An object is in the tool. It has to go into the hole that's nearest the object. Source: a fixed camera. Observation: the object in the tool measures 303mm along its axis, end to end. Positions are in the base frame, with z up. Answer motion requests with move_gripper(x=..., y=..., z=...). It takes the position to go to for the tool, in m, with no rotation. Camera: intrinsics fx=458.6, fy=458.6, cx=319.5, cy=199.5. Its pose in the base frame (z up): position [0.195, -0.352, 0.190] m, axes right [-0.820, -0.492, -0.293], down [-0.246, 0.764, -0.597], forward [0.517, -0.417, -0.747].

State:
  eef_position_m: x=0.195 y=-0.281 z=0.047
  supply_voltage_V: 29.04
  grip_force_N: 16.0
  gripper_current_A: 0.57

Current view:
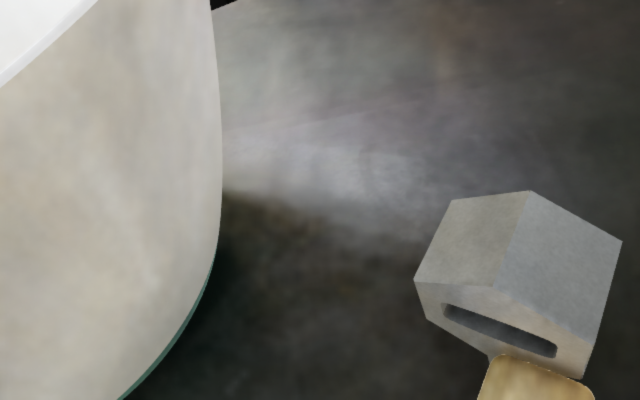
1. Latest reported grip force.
16.0 N
